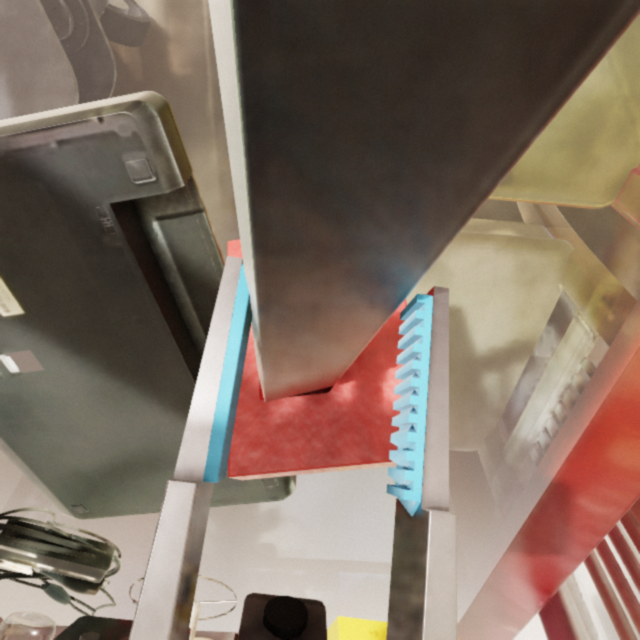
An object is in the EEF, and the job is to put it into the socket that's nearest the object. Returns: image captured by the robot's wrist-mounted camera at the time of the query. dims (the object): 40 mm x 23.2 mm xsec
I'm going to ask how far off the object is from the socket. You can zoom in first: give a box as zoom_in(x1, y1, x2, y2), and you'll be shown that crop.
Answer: zoom_in(90, 130, 410, 450)
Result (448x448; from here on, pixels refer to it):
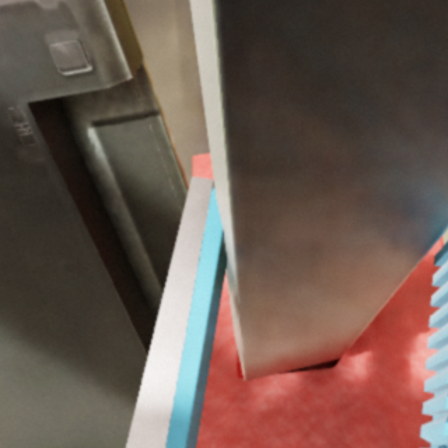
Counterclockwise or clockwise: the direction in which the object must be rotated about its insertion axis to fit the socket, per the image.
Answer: clockwise
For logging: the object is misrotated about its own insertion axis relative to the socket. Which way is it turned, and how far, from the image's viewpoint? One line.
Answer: counterclockwise 10 degrees
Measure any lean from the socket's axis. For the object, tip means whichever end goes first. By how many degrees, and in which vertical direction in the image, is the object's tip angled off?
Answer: 5° up
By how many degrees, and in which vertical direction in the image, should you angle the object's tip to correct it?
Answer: 5° down
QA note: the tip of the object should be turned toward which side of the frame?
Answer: Right
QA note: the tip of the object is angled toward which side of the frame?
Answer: Left
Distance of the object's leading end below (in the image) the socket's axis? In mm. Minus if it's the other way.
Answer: 1.3
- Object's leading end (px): [294, 335]
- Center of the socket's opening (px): [292, 339]
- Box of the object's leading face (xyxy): [234, 295, 352, 381]
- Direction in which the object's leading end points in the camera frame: [-0.10, 0.29, 0.95]
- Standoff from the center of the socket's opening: 9.2 mm
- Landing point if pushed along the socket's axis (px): [299, 342]
